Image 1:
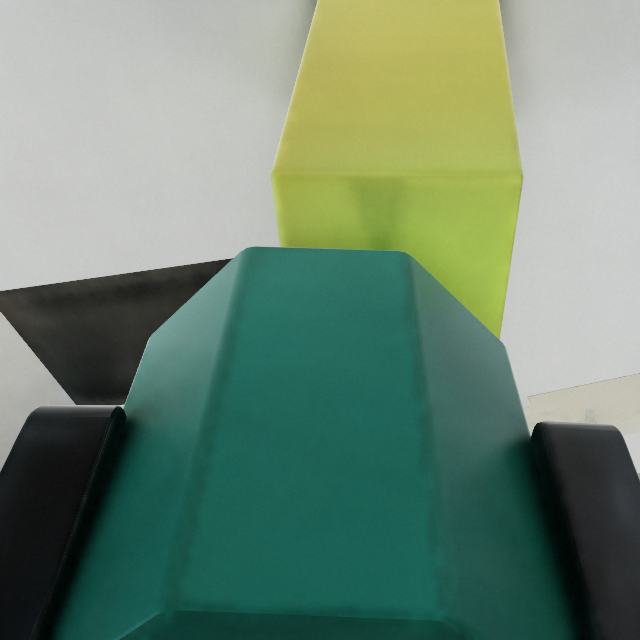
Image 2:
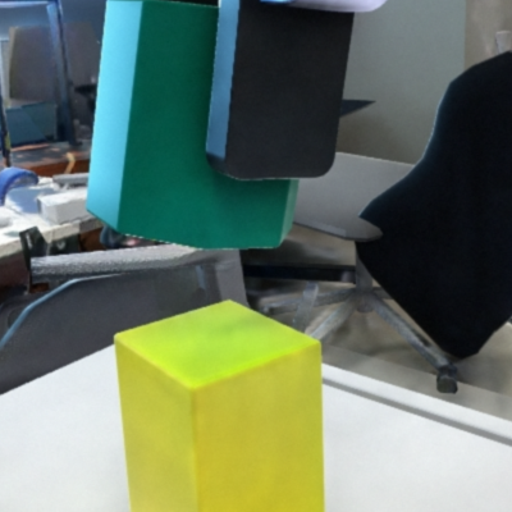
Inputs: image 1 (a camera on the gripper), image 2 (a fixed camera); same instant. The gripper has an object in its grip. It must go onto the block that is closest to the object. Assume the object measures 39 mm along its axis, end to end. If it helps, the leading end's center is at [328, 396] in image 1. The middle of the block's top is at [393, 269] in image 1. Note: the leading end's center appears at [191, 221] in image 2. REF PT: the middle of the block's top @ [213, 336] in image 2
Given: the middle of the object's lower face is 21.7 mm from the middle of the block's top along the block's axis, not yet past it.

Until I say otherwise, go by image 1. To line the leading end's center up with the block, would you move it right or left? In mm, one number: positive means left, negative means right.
-6.3

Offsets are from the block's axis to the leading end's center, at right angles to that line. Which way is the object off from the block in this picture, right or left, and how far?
Left, 6.3 mm

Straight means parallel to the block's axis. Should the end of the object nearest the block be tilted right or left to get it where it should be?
right

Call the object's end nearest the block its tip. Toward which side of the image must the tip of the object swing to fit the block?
Right

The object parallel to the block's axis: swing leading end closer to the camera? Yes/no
Yes

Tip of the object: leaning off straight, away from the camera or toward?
Away
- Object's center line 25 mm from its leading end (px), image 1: [320, 595]
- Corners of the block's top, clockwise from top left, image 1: [266, 173], [527, 174], [500, 350], [290, 343]
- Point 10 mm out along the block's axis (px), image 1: [390, 324]
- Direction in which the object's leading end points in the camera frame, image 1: [0.03, -0.58, 0.82]
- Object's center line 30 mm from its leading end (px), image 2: [212, 65]
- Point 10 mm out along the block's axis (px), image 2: [210, 287]
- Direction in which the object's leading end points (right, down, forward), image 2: [-0.13, 0.97, 0.21]
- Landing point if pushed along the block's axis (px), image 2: [197, 326]
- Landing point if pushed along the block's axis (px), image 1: [345, 266]
